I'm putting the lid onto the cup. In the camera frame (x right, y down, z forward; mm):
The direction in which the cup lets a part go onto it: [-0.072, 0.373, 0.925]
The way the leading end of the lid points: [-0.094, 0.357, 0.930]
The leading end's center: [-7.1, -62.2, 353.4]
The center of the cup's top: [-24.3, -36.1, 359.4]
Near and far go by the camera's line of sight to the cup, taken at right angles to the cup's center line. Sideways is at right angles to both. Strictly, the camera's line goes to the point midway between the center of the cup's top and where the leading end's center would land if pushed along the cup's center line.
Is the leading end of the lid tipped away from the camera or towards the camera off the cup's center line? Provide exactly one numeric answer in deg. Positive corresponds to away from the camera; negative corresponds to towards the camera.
1
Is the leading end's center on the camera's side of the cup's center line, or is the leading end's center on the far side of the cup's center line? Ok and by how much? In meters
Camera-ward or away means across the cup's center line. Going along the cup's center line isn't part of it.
Far side, 0.022 m
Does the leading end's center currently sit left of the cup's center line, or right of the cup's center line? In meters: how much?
Right, 0.015 m
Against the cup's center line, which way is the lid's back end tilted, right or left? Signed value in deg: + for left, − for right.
-1
